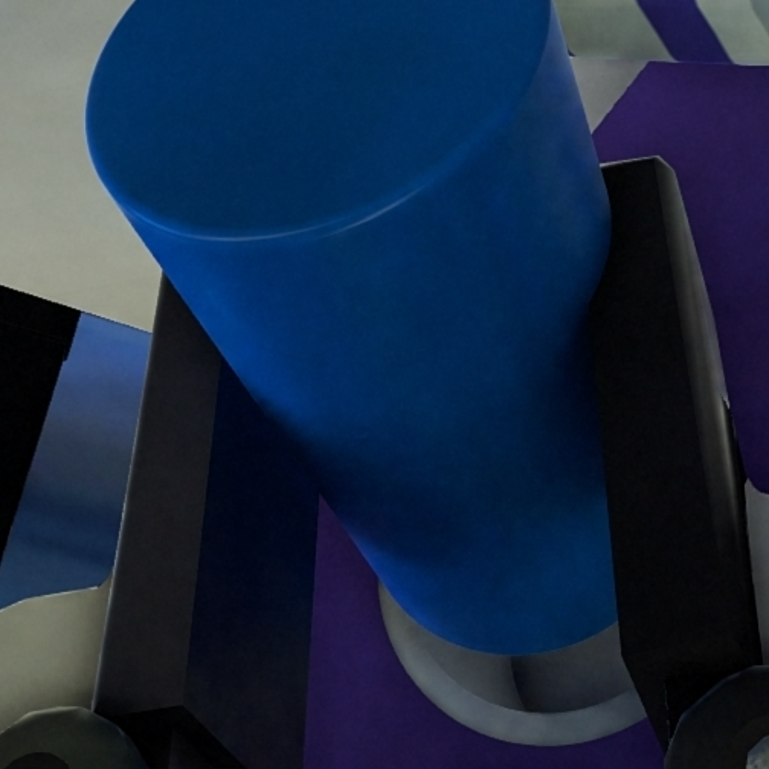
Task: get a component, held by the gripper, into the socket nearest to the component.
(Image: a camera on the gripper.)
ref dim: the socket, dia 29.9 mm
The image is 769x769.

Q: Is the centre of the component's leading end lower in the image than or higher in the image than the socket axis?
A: higher
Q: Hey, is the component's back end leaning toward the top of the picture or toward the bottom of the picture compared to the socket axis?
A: up
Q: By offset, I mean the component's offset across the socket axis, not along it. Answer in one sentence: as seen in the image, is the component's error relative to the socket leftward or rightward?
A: Its error is leftward.
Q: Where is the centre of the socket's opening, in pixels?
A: [551, 545]
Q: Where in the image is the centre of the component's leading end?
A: [522, 501]
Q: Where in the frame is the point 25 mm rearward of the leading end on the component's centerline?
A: [452, 355]
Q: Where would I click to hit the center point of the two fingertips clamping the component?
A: [445, 285]
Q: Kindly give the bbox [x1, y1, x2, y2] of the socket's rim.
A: [403, 395, 715, 712]
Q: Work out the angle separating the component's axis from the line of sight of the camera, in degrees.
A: 29 degrees
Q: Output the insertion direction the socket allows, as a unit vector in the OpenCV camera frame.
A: [0.46, 0.52, 0.72]
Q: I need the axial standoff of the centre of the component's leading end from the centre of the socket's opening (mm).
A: 4 mm
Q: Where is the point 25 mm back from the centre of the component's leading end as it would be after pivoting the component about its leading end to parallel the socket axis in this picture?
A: [404, 382]
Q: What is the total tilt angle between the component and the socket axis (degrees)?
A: 10 degrees
